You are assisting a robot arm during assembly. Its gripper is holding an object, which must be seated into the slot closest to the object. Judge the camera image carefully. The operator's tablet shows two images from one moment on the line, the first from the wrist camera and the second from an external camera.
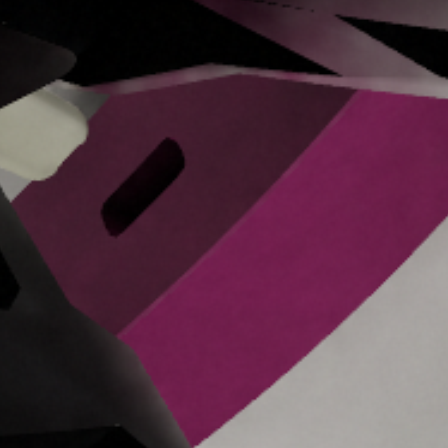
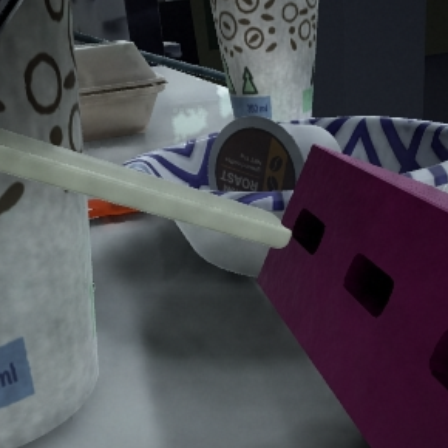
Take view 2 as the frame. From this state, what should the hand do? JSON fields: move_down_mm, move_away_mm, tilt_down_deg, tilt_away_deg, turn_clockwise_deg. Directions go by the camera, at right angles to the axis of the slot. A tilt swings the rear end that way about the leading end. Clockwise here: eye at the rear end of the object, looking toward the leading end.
{"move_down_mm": 4.1, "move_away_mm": -0.7, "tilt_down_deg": -1, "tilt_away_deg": 0, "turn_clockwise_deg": -1}
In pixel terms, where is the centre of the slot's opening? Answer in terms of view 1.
(142,187)
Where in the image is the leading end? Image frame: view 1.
(66,151)
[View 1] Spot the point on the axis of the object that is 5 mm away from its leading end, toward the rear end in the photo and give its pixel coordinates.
(36,136)
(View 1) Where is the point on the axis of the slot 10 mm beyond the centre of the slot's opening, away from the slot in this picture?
(90,162)
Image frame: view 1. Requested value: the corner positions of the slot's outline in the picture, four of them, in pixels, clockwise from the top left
(171,131), (189,164), (111,243), (97,208)
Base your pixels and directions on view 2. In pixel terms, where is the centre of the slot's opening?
(367,283)
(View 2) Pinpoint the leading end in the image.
(282,232)
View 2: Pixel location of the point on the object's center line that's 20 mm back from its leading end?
(166,197)
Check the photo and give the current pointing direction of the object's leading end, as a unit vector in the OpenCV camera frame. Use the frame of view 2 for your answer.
[0.93, 0.26, 0.28]
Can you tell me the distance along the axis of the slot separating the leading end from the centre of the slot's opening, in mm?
17.2
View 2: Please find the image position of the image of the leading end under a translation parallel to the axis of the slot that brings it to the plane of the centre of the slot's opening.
(372,259)
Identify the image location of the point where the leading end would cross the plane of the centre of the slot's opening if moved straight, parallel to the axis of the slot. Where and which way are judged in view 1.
(160,197)
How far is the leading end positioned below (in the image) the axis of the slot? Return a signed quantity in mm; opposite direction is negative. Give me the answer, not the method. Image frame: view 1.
0.1
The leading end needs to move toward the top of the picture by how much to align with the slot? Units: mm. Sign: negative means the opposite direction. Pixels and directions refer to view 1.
0.1
